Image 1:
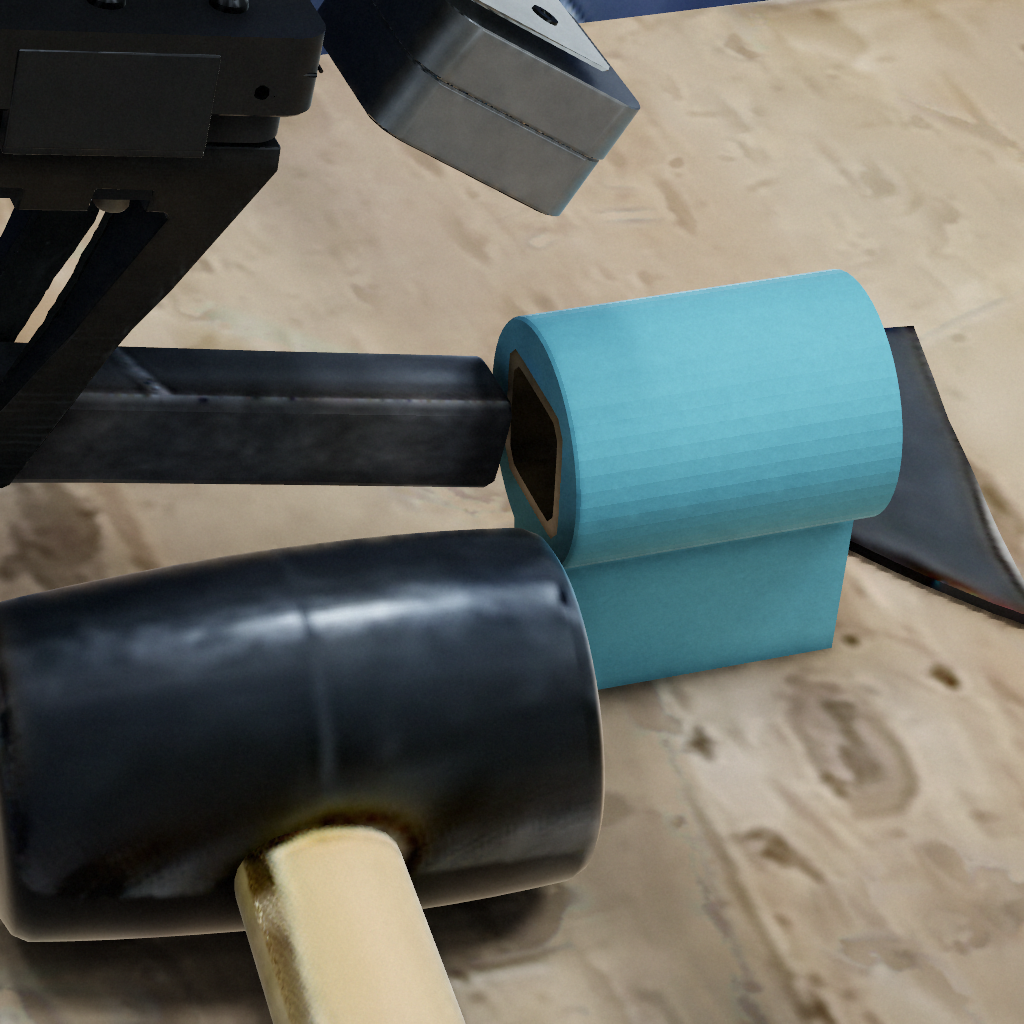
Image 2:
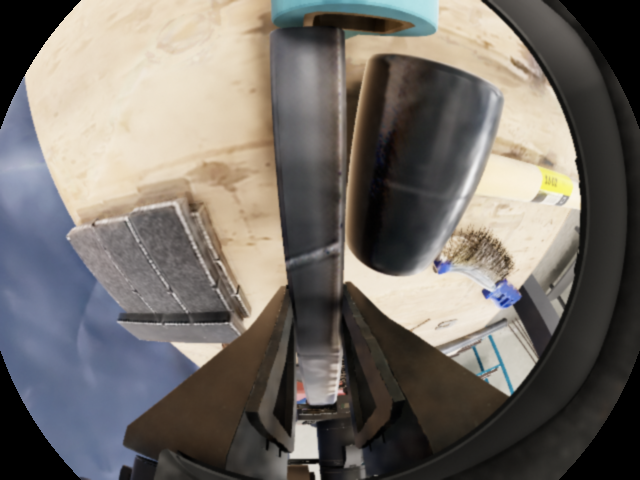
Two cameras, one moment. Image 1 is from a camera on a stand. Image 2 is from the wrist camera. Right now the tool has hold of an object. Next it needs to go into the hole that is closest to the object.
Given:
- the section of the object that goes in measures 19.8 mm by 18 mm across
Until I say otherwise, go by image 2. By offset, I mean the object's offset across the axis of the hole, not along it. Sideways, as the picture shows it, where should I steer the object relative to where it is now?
Further right
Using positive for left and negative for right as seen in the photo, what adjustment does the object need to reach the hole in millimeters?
-13.2 mm
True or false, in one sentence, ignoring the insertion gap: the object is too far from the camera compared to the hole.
True, it is too far from the camera.
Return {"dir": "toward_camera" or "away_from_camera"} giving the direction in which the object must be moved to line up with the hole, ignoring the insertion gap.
{"dir": "toward_camera"}
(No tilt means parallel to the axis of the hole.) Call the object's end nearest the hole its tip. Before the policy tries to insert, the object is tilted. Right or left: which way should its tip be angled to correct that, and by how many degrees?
Right, 2 degrees
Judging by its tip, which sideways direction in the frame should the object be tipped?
Right
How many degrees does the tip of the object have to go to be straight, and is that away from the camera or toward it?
11°, toward the camera
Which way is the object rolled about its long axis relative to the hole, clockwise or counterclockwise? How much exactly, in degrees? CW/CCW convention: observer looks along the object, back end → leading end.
1° counterclockwise
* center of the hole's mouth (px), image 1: [533, 444]
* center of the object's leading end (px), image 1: [488, 421]
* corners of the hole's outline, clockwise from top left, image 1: [514, 358], [558, 430], [551, 530], [508, 456]
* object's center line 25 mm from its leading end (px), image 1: [356, 419]
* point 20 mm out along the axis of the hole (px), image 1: [423, 461]
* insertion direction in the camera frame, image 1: [0.94, -0.16, 0.29]
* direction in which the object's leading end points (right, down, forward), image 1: [0.91, 0.00, 0.40]
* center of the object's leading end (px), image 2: [307, 35]
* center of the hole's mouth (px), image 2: [354, 23]
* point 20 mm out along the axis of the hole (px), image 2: [353, 87]
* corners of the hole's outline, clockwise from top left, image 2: [315, 13], [409, 24], [382, 32], [310, 27]
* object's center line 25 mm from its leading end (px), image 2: [309, 114]
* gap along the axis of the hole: 3.7 mm
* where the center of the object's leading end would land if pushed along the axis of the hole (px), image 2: [306, 23]
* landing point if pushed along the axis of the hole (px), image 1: [508, 418]
